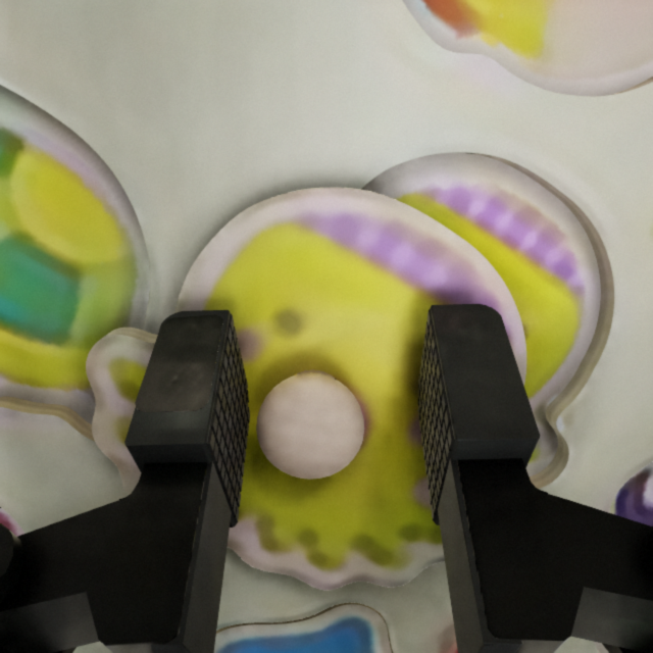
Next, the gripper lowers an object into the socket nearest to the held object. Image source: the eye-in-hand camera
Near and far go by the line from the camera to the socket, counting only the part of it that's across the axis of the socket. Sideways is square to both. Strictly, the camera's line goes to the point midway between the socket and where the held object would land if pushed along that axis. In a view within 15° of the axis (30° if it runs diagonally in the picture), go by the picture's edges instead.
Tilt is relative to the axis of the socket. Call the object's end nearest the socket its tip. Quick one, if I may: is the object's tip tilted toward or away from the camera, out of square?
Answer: Away

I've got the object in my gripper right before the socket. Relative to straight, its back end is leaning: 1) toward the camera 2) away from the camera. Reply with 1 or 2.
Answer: 1

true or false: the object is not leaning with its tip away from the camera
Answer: false

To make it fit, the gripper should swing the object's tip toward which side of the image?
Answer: Left

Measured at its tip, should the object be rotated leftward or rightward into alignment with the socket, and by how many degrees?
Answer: Leftward, 6°

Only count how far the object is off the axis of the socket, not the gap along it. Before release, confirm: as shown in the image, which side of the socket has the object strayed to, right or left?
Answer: Left
